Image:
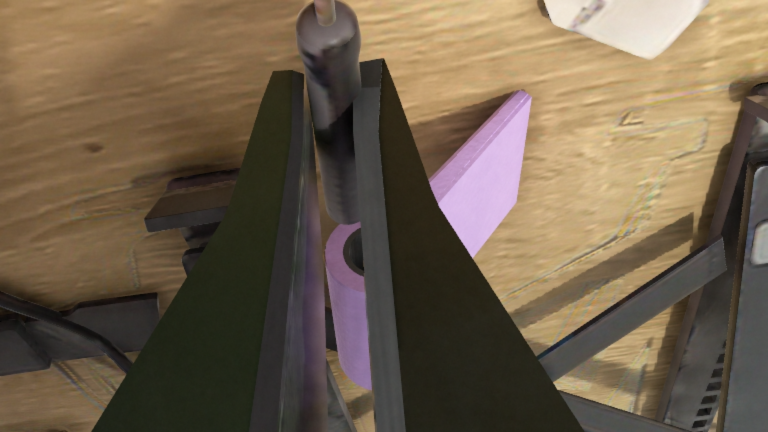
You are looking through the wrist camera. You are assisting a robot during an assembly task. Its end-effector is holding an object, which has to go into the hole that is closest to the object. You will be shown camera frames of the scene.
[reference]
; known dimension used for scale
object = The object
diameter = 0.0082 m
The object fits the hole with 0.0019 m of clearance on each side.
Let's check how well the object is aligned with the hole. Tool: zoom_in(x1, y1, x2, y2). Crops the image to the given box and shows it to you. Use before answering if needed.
zoom_in(130, 40, 470, 380)
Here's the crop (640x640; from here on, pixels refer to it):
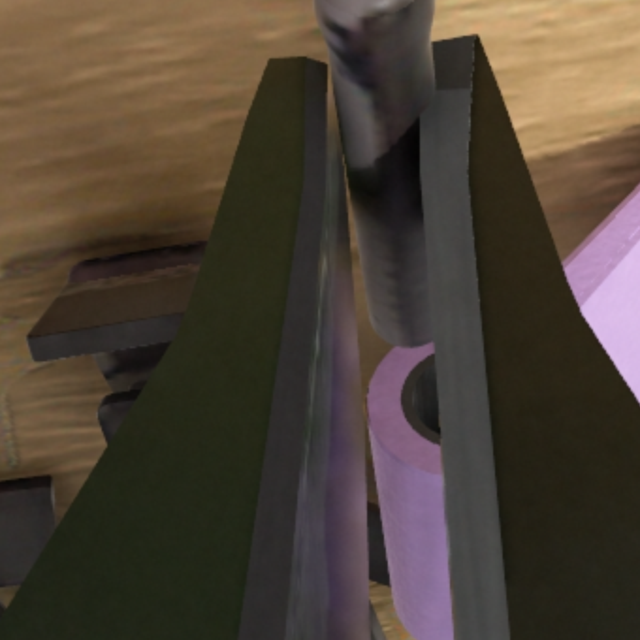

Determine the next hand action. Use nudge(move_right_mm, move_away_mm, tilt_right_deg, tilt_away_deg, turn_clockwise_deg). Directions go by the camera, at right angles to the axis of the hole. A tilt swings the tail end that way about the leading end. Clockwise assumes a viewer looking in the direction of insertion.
nudge(5.2, 3.4, 0, 19, 0)

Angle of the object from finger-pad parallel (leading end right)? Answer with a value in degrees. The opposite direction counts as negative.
0
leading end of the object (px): [410, 313]
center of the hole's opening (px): [466, 395]
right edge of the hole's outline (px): [520, 391]
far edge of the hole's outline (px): [462, 354]
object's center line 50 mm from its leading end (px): [379, 30]
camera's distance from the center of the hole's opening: 16.3 cm
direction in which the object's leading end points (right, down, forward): [0.00, 0.37, 0.93]
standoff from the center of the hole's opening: 1.8 cm
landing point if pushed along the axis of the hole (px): [421, 424]
